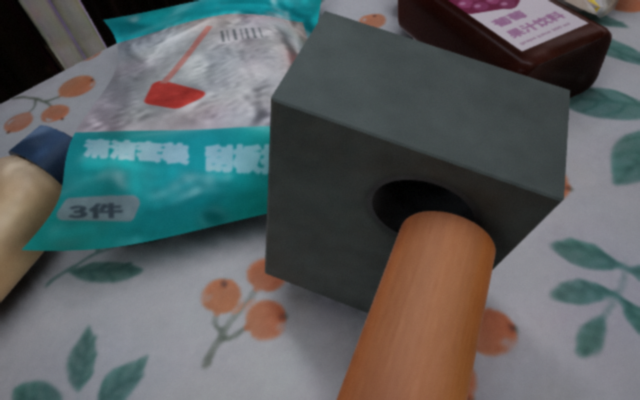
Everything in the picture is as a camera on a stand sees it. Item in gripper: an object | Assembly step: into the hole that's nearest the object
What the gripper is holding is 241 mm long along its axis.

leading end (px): (447, 239)
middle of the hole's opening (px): (421, 213)
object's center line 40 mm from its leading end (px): (408, 374)
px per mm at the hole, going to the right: 3.6
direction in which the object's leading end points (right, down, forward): [0.38, -0.74, 0.55]
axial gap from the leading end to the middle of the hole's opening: 2.8 mm
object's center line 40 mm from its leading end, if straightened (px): (415, 377)
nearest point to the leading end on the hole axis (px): (419, 220)
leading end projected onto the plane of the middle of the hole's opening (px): (448, 231)

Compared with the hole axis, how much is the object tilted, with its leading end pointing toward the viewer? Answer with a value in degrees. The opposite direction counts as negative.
-1

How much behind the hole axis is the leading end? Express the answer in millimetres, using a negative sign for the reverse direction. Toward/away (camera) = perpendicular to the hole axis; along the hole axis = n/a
5.3

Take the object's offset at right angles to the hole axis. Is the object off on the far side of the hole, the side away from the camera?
Yes

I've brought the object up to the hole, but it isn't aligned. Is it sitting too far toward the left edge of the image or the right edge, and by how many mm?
The right edge, 8.6 mm

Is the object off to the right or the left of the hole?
It's off to the right.

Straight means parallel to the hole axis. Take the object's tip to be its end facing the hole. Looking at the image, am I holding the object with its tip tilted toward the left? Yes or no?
No

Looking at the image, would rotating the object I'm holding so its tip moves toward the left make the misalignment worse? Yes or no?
No
